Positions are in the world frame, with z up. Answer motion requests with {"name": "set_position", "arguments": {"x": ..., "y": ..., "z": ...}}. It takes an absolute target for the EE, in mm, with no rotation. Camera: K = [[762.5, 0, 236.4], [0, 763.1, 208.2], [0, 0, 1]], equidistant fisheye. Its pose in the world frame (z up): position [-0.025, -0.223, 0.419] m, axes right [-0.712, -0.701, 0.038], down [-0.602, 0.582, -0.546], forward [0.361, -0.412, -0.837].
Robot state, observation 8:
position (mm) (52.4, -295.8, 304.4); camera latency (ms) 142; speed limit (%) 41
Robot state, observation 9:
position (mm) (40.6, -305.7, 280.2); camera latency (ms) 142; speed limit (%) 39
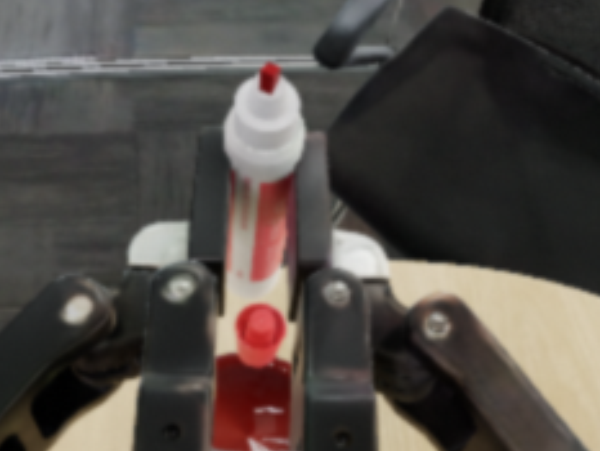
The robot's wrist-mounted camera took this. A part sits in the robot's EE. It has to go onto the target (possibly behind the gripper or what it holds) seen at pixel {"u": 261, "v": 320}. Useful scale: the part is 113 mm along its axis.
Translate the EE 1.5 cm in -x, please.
{"name": "set_position", "arguments": {"x": 25.6, "y": -305.7, "z": 280.2}}
